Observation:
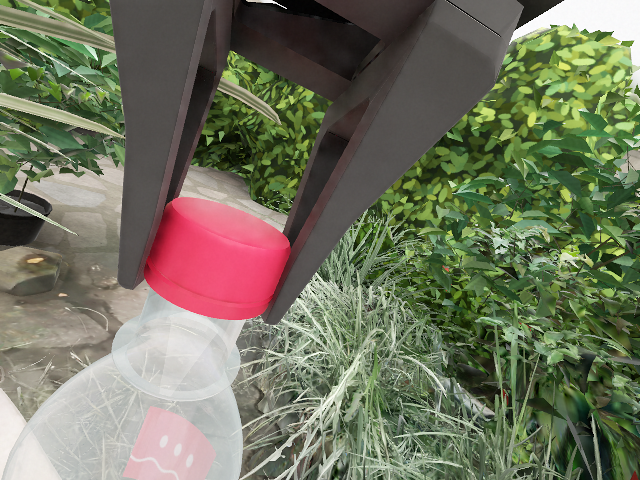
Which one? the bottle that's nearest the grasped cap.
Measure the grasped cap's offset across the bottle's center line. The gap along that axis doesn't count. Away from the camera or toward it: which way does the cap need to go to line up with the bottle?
toward
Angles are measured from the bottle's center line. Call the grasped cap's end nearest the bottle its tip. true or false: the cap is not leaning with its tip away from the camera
true
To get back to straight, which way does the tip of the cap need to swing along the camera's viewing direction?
Away from the camera
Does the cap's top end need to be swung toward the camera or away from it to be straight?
The top end needs to be swung toward the camera.
